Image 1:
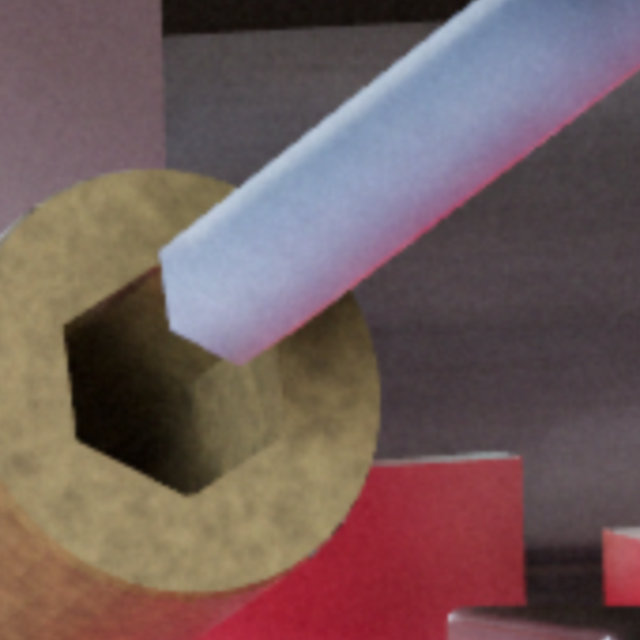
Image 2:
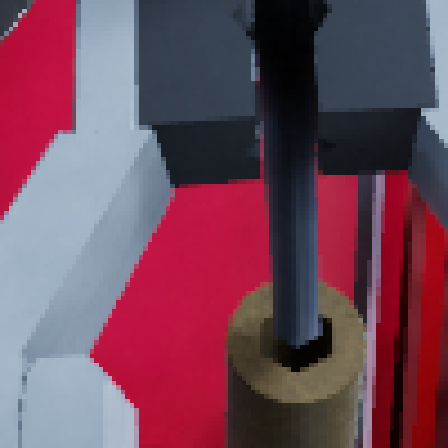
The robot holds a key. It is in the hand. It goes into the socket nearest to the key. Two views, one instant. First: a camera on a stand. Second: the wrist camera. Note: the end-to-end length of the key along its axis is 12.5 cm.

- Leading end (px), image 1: (228, 289)
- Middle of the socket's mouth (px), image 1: (175, 380)
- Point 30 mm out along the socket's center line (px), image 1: (457, 158)
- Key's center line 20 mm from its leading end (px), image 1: (446, 123)
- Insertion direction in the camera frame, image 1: [-0.30, 0.25, 0.92]
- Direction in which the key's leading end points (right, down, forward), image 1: [-0.36, 0.28, 0.89]
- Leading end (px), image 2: (297, 323)
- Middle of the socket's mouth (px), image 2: (296, 337)
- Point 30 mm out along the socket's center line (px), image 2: (305, 186)
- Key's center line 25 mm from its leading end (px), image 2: (289, 200)
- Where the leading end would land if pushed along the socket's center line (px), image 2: (295, 351)
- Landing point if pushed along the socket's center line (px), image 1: (173, 333)

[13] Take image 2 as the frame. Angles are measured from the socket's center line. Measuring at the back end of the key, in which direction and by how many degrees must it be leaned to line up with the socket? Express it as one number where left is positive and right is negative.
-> -3°

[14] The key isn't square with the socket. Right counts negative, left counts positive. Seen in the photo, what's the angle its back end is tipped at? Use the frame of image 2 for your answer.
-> 3°

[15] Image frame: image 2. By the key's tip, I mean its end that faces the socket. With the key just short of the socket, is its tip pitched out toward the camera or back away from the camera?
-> Back away from the camera

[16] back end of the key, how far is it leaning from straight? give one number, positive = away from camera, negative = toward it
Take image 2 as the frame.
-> -2°

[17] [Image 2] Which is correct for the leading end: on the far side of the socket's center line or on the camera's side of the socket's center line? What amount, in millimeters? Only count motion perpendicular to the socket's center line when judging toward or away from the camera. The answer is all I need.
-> 1.9 mm to the camera's side

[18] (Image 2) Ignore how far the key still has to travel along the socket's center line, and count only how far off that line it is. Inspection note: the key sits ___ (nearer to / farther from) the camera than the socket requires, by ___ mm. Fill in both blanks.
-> Nearer to, 1.9 mm
